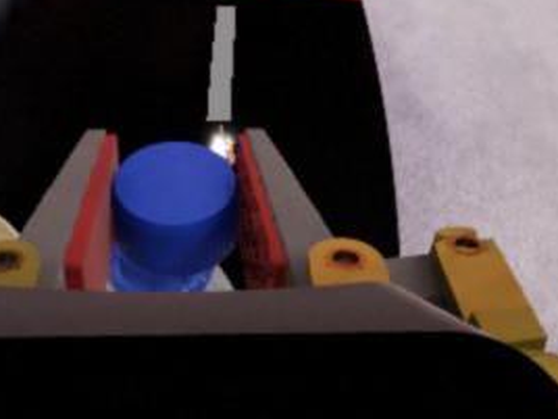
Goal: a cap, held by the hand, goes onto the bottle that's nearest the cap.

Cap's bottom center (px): (176, 227)
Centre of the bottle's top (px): (156, 231)
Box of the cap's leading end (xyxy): [114, 184, 238, 277]
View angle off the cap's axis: 41 deg
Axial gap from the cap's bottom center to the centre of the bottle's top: 10.2 mm
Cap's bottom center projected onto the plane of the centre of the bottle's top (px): (177, 246)
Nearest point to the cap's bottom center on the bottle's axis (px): (153, 210)
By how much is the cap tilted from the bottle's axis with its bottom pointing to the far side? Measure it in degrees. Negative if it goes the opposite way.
-12
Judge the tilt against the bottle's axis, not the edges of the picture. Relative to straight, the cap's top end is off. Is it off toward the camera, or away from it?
away
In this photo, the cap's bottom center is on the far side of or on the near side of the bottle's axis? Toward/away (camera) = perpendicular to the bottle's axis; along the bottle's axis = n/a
Near side
